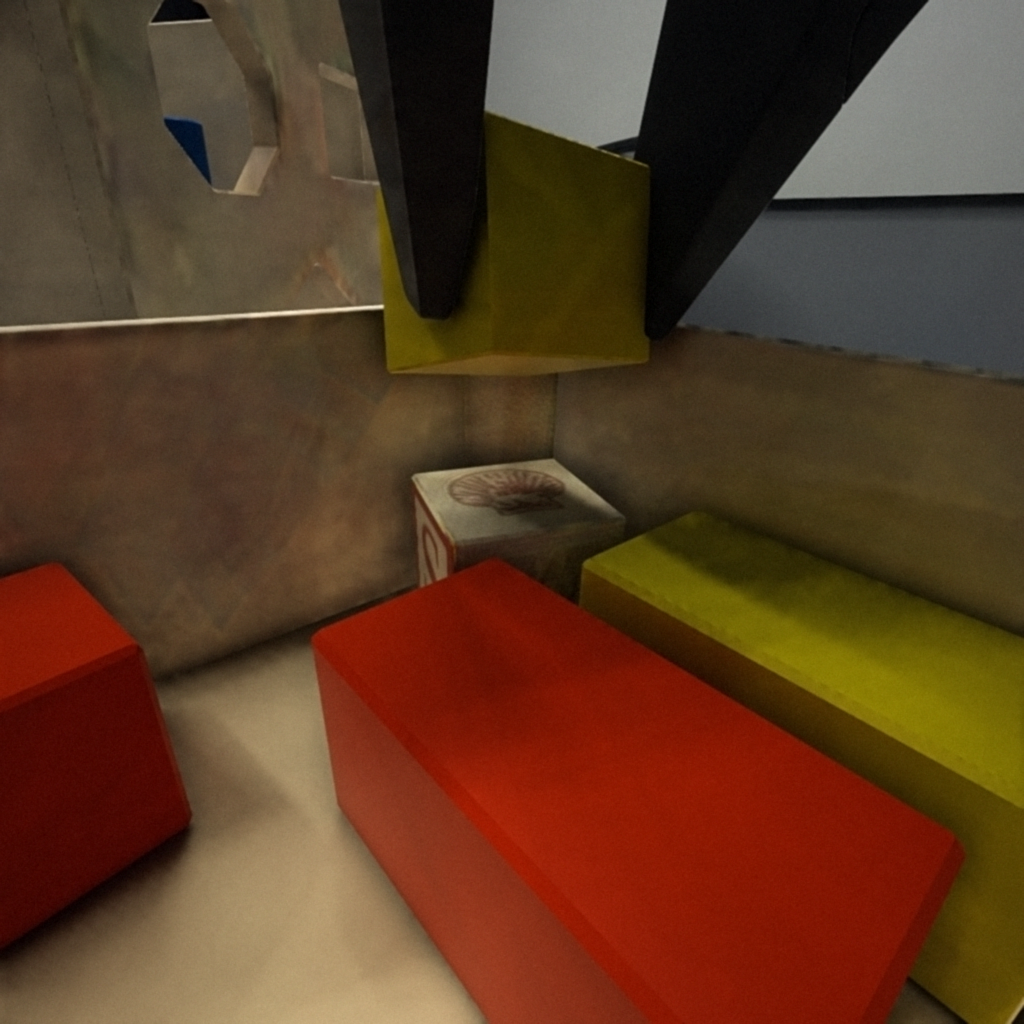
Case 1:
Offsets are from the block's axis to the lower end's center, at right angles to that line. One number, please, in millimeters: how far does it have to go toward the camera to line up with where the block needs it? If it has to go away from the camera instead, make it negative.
-2.9 mm

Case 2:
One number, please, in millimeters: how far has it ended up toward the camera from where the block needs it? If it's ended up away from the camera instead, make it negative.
+2.9 mm

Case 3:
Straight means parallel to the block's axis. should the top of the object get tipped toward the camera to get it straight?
yes

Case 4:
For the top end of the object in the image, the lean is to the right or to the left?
left

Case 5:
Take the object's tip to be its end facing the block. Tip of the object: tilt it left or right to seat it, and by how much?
Left by 3°
